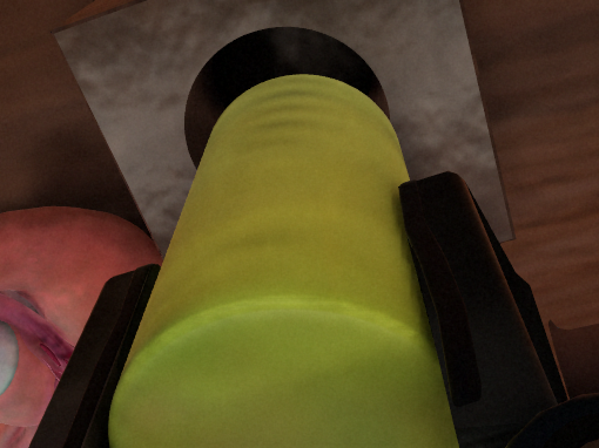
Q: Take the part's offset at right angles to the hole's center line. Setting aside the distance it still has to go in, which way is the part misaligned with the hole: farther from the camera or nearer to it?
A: Farther
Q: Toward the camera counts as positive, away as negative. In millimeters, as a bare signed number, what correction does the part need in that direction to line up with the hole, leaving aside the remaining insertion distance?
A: 4.3
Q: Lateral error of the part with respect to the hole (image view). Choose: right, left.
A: Right
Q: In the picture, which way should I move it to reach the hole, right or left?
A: left
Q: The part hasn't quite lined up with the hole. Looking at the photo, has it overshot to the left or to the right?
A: It has overshot to the right.
